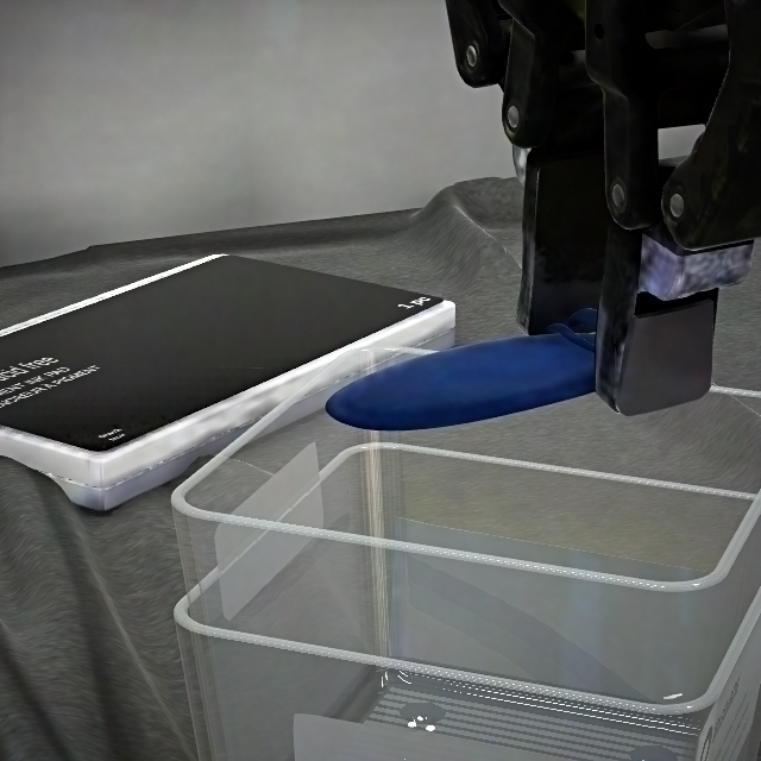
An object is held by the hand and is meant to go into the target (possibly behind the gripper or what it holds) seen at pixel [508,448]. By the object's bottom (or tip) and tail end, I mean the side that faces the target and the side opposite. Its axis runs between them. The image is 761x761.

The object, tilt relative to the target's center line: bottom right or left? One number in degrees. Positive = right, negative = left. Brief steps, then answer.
Bottom at (490, 380)
10 mm back along its center line: (489, 334)
If it were straight, that would be at (491, 330)
The difference has a component of 2.6 px left
At about 5.28 px/mm, that's 2.6 / 5.28 = 0.5 mm
Its tail end leans asin(0.5 / 10) = 3° that way, so its bottom points right
Answer: 3

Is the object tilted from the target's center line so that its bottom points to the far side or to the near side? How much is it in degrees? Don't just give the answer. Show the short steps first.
If it were straight, the object would be seen about 71° from end-on
It's seen about 61° from end-on
Its tail end leans 71 - 61 = 10° to the near side, so its bottom points to the far side
Answer: far side, 10 deg

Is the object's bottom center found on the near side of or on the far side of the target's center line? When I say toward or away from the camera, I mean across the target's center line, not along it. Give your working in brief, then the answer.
Bottom at (490, 380), target at (508, 448)
Gap along the axis ≈ 10.1 mm
Pushed straight in, it lands at (489, 429)
Its miss has a component of 18.8 px to the far side
Scale that way ≈ 1.86 px/mm
Offset = 18.8 / 1.86 = 10.1 mm
Answer: far side

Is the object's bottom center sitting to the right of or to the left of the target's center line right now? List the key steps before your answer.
Bottom at (490, 380), target at (508, 448)
Gap along the axis ≈ 10.1 mm
Pushed straight in, it lands at (489, 429)
Its miss has a component of 20.1 px left
Scale that way ≈ 5.24 px/mm
Offset = 20.1 / 5.24 = 3.8 mm
Answer: left

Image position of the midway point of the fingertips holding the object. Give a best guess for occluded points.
(607, 355)

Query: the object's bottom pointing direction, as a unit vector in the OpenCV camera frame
[0.05, 0.87, 0.48]

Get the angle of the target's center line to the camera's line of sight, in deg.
69 deg

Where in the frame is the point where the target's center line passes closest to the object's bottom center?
(510, 398)
